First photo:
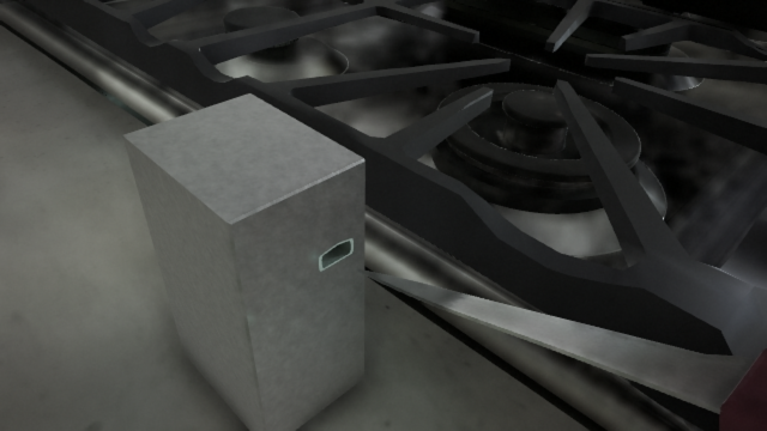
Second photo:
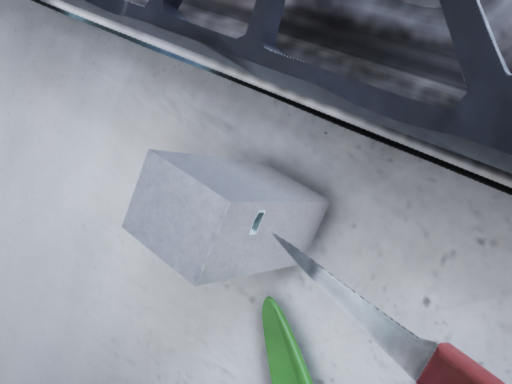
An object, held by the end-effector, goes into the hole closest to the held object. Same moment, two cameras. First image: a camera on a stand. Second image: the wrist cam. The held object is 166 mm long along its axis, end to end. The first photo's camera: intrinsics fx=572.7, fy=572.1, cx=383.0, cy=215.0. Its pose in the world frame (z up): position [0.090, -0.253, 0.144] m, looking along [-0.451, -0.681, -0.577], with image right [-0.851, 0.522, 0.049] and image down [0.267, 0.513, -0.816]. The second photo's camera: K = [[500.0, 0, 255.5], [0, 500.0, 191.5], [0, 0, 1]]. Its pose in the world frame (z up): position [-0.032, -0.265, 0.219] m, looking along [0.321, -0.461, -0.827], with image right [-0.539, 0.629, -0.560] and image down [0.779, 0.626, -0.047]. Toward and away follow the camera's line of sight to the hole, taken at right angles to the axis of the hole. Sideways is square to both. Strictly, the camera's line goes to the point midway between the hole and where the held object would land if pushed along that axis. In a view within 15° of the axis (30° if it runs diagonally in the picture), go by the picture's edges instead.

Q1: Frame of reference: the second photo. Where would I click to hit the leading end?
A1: x=271, y=232
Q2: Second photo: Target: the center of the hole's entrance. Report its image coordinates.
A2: x=256, y=222
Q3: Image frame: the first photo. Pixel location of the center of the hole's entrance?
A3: x=336, y=253
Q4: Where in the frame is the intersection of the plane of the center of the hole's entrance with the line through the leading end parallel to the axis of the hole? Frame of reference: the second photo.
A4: x=257, y=222
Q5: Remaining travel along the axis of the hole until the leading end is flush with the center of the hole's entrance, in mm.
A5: 8 mm
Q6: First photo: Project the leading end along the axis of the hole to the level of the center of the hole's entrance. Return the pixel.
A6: x=336, y=254
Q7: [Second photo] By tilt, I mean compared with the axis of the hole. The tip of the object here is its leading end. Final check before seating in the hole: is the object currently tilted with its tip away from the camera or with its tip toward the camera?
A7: It is tilted with its tip 19.8° away from the camera.
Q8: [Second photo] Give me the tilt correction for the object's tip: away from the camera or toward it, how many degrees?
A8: Toward the camera, 19.8°
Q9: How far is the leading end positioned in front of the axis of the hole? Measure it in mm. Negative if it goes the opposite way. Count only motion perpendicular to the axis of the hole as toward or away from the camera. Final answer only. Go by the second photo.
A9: 0
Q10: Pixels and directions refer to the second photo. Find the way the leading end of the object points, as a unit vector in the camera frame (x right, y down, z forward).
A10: [-0.49, -0.39, 0.78]
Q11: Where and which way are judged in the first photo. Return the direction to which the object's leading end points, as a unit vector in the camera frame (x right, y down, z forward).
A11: [-0.67, -0.12, 0.73]
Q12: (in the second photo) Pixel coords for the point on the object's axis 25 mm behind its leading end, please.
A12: x=309, y=265
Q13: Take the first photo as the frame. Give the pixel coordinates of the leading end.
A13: x=357, y=270
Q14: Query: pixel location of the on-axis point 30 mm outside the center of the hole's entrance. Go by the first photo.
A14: x=429, y=322
